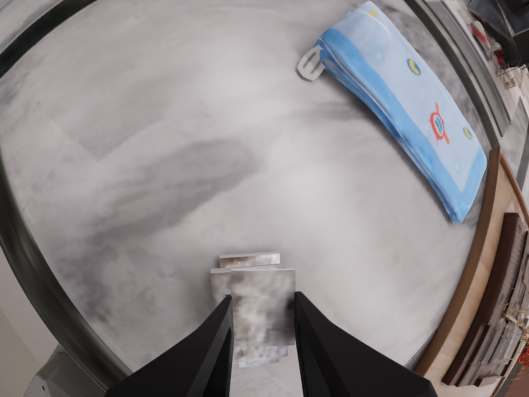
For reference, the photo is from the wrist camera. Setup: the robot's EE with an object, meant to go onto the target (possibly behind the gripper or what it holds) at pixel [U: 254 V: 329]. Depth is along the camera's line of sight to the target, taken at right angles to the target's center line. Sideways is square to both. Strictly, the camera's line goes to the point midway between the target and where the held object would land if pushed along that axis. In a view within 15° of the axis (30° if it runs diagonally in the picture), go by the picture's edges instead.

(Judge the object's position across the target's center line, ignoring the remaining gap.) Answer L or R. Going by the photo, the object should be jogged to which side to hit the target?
L

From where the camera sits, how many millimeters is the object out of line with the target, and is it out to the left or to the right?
10.3 mm, to the right

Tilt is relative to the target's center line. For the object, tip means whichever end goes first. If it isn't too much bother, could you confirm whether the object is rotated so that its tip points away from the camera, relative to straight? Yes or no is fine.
Yes

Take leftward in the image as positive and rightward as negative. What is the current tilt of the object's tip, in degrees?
-8°

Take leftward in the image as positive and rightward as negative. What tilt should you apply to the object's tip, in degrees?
8°

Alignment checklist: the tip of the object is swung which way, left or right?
right

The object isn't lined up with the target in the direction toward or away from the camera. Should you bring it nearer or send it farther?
Farther

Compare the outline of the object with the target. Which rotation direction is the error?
Clockwise

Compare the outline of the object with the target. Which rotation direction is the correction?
Counterclockwise
